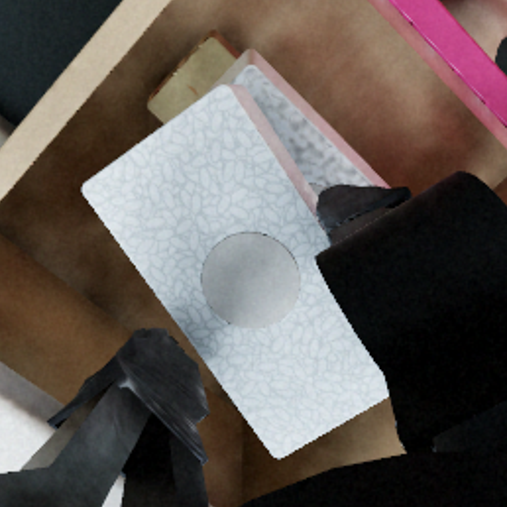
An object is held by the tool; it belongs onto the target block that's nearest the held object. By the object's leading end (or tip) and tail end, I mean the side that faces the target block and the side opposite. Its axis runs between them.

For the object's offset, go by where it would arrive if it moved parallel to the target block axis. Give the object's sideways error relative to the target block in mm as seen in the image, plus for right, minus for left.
-10.4 mm
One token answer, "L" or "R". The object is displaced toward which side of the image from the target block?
L
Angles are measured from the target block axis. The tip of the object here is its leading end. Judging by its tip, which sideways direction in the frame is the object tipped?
Right
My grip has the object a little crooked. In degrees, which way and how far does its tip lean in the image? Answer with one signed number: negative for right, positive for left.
-6.8°
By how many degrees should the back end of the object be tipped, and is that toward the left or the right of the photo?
6.8°, toward the right.
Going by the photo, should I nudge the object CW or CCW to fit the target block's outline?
Nudge it 10.8° CCW.
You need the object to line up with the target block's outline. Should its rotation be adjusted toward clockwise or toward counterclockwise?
It should be adjusted toward counterclockwise.
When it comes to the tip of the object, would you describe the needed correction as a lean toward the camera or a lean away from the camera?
Toward
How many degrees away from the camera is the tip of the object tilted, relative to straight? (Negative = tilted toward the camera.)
13.1°
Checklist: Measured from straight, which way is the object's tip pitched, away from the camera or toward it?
The tip is pitched 13.1° away from the camera.
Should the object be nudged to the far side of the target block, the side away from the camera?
No
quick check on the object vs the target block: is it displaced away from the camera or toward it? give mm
away from the camera, 3.7 mm
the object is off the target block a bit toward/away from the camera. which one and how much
away, 3.7 mm
